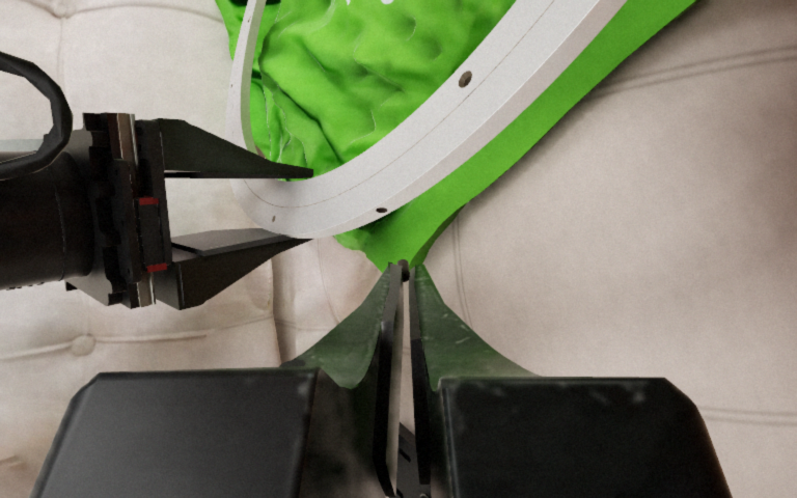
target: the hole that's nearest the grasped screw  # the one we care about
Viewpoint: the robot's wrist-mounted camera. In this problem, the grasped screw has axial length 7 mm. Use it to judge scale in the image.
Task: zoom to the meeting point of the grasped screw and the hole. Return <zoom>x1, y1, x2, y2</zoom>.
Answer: <zoom>330, 170, 480, 320</zoom>
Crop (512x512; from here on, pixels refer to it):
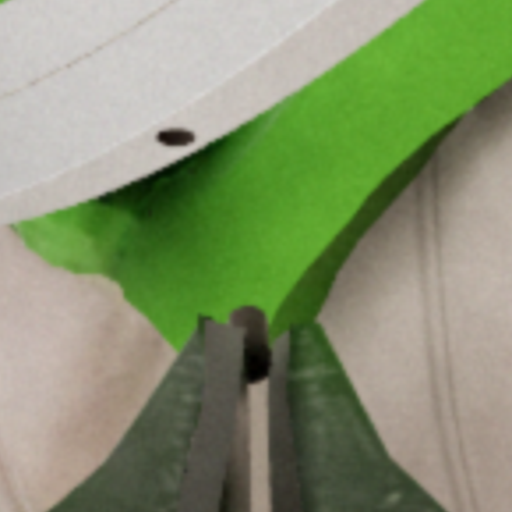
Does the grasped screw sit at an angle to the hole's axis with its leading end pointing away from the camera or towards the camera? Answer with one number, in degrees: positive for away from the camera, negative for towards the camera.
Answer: 26
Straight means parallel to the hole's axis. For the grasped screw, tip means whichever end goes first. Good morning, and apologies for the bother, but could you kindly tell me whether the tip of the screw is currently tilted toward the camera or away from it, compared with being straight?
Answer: Away
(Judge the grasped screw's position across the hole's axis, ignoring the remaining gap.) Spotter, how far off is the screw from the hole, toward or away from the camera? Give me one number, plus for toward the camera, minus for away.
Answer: +3.6 mm
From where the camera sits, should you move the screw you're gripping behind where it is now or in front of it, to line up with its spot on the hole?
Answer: Behind
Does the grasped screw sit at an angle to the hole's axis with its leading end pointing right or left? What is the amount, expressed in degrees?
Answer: left, 1 degree
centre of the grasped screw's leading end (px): [247, 320]
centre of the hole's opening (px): [175, 137]
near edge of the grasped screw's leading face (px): [247, 305]
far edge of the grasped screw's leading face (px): [247, 334]
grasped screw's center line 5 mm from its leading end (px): [249, 355]
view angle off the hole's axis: 63 degrees
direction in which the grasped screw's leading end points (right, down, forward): [-0.04, -0.67, 0.74]
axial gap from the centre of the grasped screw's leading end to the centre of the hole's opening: 22.7 mm
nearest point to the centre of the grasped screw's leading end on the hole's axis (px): [175, 332]
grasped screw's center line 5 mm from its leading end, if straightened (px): [248, 366]
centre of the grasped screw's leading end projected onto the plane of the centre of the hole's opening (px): [244, 122]
